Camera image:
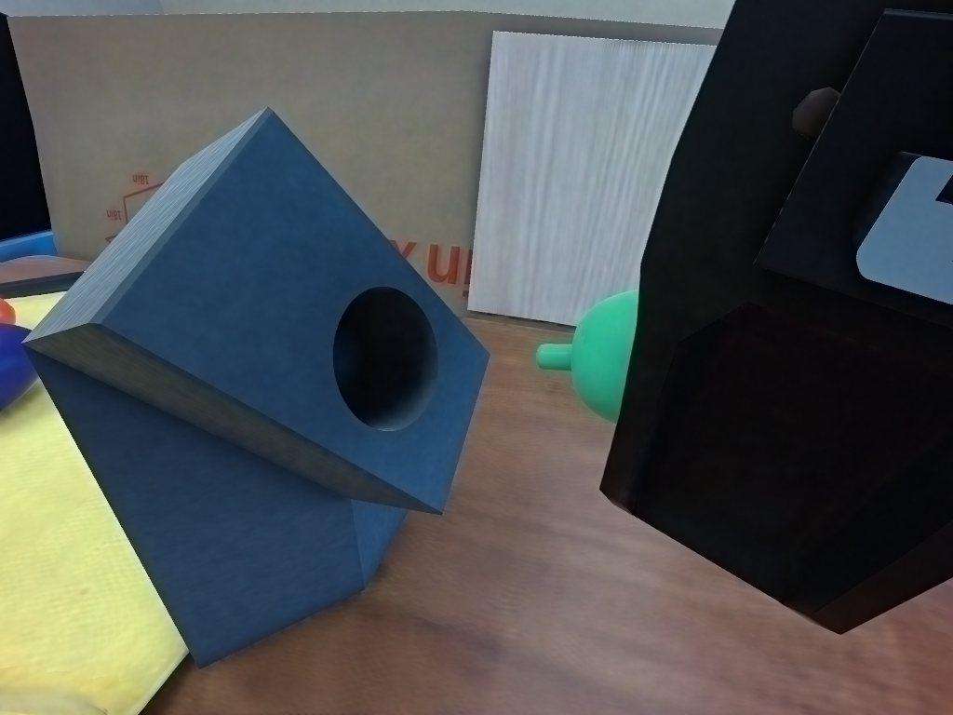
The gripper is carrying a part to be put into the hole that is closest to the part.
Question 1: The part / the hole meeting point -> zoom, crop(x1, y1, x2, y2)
crop(180, 160, 650, 630)
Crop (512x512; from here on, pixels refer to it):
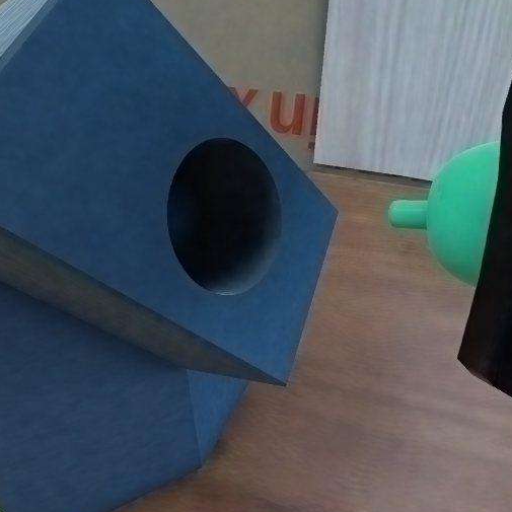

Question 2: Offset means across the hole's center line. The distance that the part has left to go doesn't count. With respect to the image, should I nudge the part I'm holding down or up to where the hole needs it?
up

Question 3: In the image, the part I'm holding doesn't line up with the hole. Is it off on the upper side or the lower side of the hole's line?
lower

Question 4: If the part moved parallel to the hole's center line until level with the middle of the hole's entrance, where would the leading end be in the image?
x=260, y=222

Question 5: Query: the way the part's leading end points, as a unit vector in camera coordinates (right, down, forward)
[-0.88, -0.03, 0.47]

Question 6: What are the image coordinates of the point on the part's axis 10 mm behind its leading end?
x=456, y=216

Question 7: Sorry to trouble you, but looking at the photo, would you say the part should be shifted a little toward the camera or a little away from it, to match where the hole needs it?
toward

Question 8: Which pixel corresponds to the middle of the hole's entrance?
x=231, y=215

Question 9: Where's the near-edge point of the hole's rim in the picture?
x=166, y=219

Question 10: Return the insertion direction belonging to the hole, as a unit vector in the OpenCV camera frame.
[-0.82, 0.06, 0.57]

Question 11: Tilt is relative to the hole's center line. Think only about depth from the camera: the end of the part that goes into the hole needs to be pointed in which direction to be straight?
Away from the camera

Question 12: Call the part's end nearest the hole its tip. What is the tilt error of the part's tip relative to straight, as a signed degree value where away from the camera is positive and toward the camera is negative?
-6°

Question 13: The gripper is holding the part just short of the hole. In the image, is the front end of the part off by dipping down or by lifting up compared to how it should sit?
up

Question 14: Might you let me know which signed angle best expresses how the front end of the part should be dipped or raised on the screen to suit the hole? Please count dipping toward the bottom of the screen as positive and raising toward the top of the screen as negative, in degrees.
+5°
